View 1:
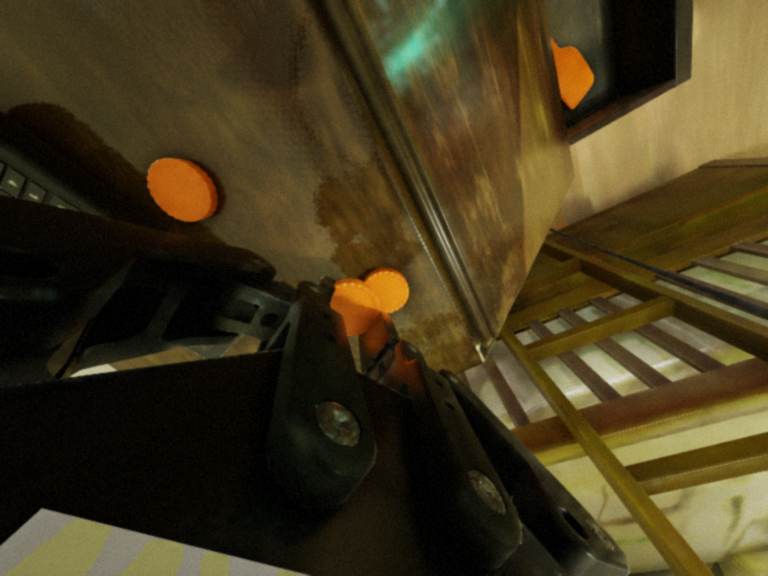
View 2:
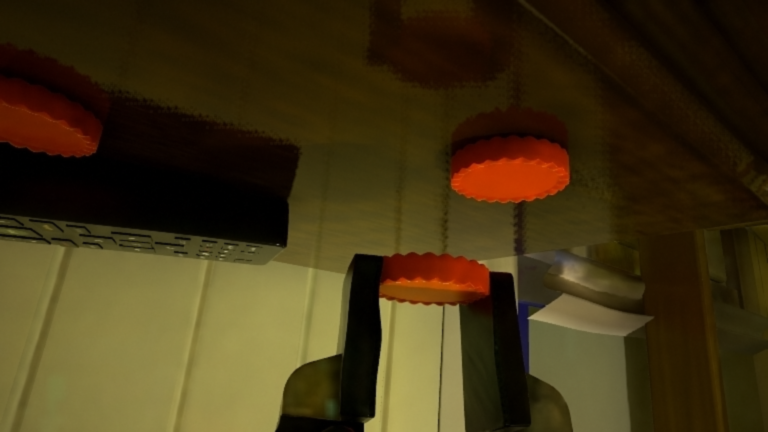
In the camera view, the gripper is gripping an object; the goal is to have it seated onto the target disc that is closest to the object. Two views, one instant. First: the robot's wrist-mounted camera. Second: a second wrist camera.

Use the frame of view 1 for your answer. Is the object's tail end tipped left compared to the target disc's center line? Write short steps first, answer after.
Leading end at [350, 305]
10 mm back along its center line: [349, 313]
If it were straight, that would be at [348, 314]
The difference has a component of 0.6 px right
At about 1.94 px/mm, that's 0.6 / 1.94 = 0.3 mm
Its tail end leans asin(0.3 / 10) = 2° that way, so its leading end points left
Final answer: No
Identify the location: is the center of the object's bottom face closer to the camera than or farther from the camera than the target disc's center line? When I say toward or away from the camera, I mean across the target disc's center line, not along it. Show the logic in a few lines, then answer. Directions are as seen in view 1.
View 1: leading end at [350, 305], target disc at [385, 293]
View 2: leading end at [428, 269], target disc at [507, 184]
Let g be the gap along the axis, d the offset away from view 1's camera, and s the offset to the right in view 1
s ≈ -20.6 mm
In view 1 it looks 5.2 mm out along the axis: 0.46 g + 0.88 d + 0.13 s = 5.2
In view 2 it looks 22.2 mm out along the axis: 0.93 g + 0.37 d - 0.02 s = 22.2
Solving: g = 25.1 mm, d = -4.2 mm
Final answer: Closer
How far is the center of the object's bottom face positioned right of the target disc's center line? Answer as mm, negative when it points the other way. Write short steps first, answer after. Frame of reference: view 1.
Leading end at [350, 305], target disc at [385, 293]
Gap along the axis ≈ 25.0 mm
Pushed straight on, it lands at [354, 285]
Its miss has a component of 31.0 px left
Scale that way ≈ 1.51 px/mm
Offset = 31.0 / 1.51 = 20.5 mm
Final answer: -20.5
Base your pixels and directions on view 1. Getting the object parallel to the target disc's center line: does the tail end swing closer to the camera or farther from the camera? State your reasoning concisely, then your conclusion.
If it were straight, the object would be seen about 31° from end-on
It's seen about 26° from end-on
Its tail end leans 31 - 26 = 5° closer to the camera, so its leading end points farther from the camera
Final answer: Farther
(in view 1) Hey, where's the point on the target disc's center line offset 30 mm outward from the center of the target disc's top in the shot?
[386, 318]
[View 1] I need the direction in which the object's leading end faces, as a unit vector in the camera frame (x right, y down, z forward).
[-0.06, -0.37, 0.93]
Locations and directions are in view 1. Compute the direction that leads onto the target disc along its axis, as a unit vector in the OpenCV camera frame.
[-0.03, -0.44, 0.90]
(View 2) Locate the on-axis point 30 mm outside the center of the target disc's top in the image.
[508, 292]
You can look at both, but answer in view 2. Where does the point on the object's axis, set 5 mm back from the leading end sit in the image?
[427, 287]
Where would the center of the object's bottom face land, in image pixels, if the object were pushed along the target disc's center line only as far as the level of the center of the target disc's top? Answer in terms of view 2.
[432, 182]
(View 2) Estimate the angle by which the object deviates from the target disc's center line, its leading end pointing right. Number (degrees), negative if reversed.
-1
